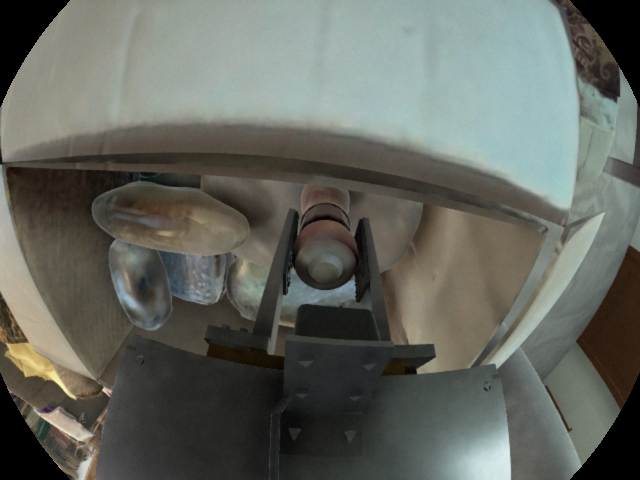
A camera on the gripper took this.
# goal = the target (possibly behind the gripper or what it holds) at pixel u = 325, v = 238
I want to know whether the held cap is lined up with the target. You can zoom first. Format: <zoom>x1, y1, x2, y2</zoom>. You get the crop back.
<zoom>270, 190, 370, 290</zoom>
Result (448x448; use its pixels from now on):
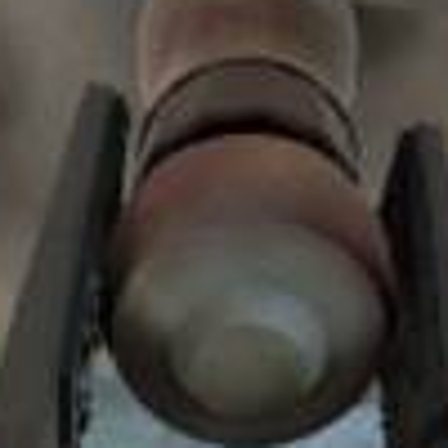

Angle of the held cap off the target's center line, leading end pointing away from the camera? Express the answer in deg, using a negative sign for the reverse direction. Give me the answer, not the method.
-1.1

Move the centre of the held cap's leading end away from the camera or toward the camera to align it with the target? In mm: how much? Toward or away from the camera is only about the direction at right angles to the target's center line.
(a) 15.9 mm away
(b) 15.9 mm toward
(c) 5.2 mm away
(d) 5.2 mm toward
d

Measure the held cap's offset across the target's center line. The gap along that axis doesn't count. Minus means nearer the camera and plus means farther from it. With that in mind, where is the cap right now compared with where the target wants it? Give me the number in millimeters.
+5.2 mm
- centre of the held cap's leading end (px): (247, 255)
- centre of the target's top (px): (246, 216)
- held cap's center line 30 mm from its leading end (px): (249, 372)
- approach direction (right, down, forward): [0.02, -0.44, 0.90]
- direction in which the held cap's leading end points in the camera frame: [0.01, -0.46, 0.89]
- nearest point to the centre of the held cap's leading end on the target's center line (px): (246, 223)
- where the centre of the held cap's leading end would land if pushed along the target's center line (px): (247, 248)
